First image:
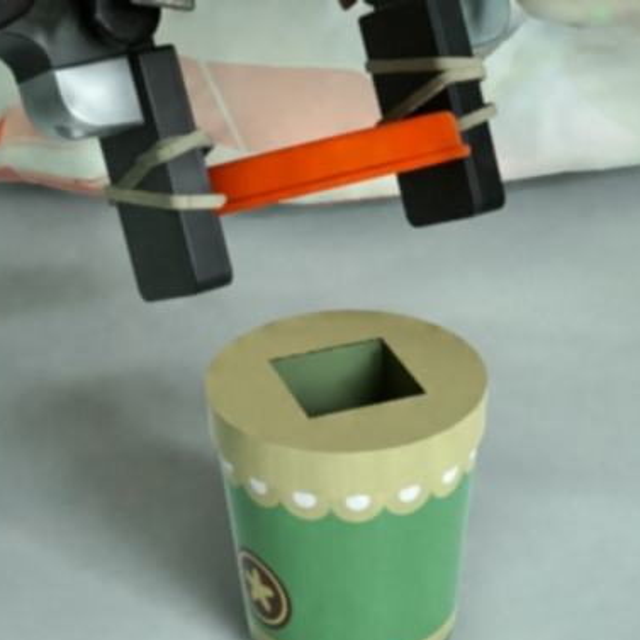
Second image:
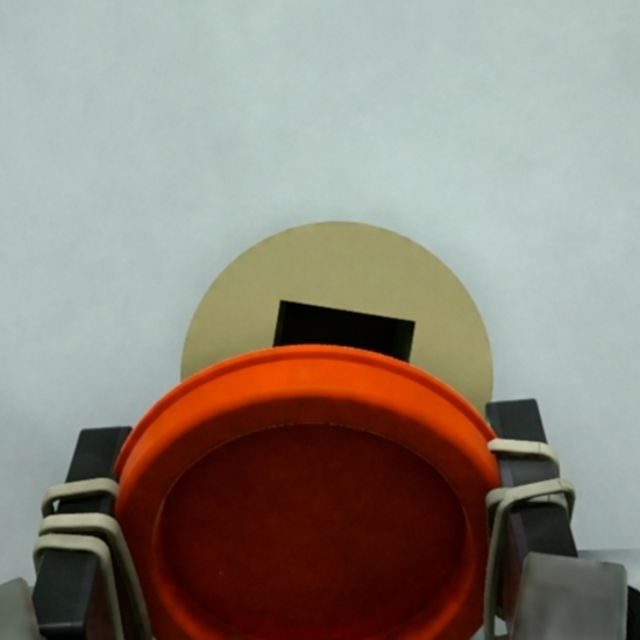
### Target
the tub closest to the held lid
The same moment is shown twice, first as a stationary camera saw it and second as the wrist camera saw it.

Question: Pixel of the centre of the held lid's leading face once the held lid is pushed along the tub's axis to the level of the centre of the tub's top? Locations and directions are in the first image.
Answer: (320, 335)
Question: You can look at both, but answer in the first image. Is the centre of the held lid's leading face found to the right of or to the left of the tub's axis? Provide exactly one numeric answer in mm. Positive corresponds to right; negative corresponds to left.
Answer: -4.1
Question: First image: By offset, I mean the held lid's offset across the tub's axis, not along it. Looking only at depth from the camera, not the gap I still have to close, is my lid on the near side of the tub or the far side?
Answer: It's on the far side.
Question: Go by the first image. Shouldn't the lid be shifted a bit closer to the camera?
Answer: Yes
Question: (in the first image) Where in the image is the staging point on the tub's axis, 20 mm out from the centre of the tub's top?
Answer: (343, 268)
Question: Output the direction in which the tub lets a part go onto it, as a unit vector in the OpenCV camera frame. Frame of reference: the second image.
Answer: [-0.02, 0.00, 1.00]
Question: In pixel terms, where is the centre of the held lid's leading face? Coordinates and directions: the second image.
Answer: (313, 516)
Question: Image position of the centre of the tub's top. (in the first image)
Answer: (346, 376)
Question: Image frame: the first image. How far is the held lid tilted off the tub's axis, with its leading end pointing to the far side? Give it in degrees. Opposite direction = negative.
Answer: -24.1
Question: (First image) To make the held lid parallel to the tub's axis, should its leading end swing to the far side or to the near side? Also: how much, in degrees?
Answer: 24.1° to the far side
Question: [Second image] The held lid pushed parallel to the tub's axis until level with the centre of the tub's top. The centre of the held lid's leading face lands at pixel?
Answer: (316, 474)
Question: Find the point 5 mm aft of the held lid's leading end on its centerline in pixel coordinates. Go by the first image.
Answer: (308, 161)
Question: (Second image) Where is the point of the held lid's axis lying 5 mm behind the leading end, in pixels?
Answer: (313, 543)
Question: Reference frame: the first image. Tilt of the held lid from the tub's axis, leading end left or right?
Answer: right
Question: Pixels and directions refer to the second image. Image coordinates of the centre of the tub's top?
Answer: (337, 377)
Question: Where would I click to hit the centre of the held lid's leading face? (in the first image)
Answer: (316, 191)
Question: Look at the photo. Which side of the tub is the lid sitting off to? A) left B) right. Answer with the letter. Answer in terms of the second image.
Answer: A
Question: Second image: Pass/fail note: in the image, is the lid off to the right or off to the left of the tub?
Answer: Off to the left
